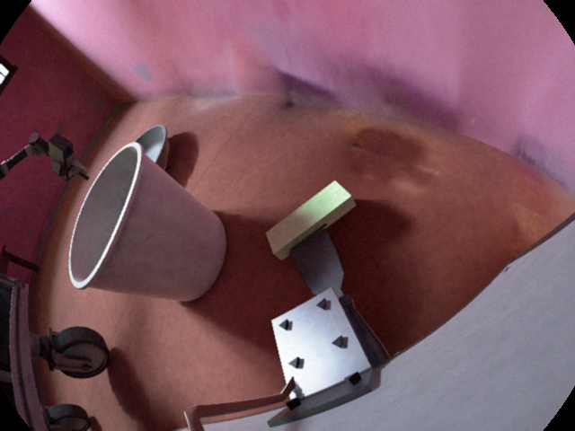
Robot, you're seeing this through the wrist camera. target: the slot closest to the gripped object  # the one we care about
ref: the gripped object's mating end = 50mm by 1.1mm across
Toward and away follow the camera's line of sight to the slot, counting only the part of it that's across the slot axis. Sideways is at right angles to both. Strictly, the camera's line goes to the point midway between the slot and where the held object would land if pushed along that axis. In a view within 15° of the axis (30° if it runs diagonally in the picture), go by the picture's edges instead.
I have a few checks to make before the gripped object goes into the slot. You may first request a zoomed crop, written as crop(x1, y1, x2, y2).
crop(240, 190, 370, 320)
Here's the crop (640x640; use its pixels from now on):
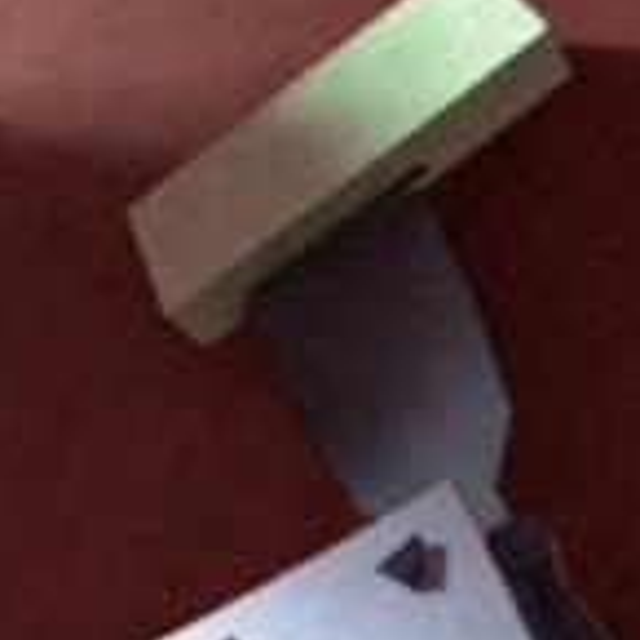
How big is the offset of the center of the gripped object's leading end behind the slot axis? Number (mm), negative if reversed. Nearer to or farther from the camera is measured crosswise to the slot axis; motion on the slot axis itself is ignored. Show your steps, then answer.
Leading end at (328, 249), slot at (334, 234)
Gap along the axis ≈ 4.8 mm
Pushed straight in, it lands at (320, 237)
Its miss has a component of 4.9 px toward the viewer
Scale that way ≈ 3.06 px/mm
Offset = 4.9 / 3.06 = 1.6 mm
So: -1.6
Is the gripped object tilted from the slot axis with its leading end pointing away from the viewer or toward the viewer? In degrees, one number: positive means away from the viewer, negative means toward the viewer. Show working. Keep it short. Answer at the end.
If it were straight, the gripped object would be seen about 46° from end-on
It's seen about 40° from end-on
Its tail end leans 46 - 40 = 6° toward the viewer, so its leading end points away from the viewer
So: 6
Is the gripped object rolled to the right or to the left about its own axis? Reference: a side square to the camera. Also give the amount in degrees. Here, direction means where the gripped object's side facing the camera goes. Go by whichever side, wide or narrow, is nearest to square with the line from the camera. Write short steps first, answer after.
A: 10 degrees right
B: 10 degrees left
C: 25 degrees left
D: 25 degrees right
Across its leading end, its midline runs from (241, 309) to (416, 188)
Square to the camera, that would run from (232, 298) to (423, 200)
So it's rolled about 10° to the left
So: B
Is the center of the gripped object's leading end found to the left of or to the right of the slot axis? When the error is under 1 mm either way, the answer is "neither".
Left
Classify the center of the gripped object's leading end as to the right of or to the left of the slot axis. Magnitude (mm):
3.1 mm left
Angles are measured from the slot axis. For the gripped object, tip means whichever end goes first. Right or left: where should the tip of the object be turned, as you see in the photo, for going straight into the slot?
left
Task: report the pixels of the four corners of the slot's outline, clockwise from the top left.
(238, 296), (423, 159), (431, 171), (249, 306)
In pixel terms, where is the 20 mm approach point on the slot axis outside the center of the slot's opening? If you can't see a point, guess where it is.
(367, 290)
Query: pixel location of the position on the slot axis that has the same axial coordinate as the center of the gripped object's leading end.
(342, 247)
